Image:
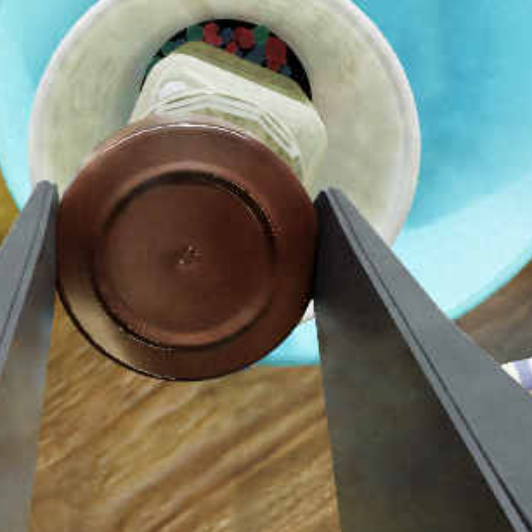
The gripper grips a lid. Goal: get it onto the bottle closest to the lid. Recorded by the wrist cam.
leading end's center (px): (181, 239)
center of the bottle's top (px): (204, 203)
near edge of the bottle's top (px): (227, 102)
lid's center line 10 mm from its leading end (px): (184, 255)
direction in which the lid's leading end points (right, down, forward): [0.01, -0.25, 0.97]

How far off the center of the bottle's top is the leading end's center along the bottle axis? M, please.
Hard to tell when looking along the axis: about 0.0070 to 0.0220 m. A look from the side would settle it.
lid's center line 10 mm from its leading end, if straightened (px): (176, 257)
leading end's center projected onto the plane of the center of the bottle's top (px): (185, 221)

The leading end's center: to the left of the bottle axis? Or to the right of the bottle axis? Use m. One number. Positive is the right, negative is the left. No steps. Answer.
-0.0029

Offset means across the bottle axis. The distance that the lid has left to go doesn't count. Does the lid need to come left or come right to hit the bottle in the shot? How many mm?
Right, 2.9 mm

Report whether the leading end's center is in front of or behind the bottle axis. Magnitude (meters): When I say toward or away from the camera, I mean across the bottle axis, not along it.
0.0043 m behind

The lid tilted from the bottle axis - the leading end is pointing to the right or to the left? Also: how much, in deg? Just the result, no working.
8 deg left

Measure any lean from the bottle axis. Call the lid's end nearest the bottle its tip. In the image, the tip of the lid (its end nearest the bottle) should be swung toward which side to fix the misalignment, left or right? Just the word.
right
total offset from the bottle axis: 0.0052 m
